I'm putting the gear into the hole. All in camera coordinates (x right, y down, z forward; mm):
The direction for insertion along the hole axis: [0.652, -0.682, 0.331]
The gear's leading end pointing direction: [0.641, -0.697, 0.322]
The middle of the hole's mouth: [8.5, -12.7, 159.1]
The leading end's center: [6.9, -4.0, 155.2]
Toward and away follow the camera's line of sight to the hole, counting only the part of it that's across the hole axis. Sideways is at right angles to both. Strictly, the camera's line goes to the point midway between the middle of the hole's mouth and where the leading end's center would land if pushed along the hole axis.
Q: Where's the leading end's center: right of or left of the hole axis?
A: right
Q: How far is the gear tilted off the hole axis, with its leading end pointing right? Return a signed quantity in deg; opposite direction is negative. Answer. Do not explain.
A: -1
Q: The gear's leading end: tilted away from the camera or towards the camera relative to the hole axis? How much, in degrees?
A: towards, 1 deg
